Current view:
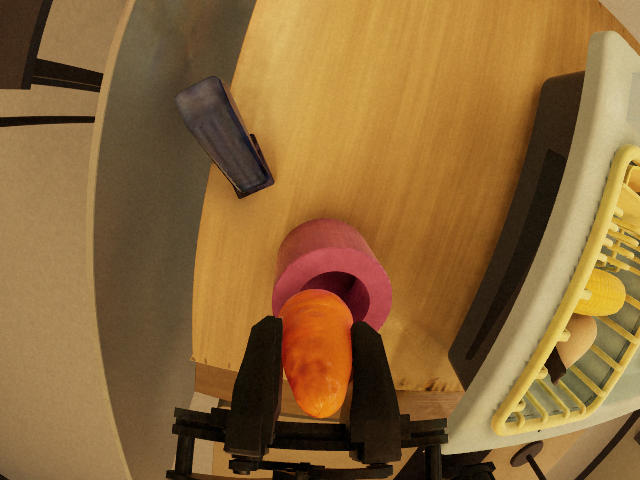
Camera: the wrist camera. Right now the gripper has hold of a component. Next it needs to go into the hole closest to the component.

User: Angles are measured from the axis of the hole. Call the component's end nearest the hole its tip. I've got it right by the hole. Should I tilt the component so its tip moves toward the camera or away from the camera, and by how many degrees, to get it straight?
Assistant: Tip toward the camera, 4.5°
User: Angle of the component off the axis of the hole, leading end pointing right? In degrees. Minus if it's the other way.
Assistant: 1.1
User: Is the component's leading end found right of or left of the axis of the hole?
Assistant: Left
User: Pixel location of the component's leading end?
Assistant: (314, 319)
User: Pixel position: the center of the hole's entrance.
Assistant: (333, 305)
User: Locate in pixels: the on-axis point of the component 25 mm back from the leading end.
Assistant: (316, 350)
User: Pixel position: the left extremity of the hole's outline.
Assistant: (296, 311)
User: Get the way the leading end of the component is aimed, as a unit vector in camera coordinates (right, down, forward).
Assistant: [-0.05, -0.25, 0.97]
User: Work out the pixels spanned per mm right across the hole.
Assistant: 2.1
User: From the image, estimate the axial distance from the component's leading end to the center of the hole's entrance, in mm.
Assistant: 11
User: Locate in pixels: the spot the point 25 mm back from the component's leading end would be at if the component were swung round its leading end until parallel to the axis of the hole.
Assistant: (318, 354)
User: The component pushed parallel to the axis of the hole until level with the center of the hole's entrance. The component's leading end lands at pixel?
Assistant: (313, 307)
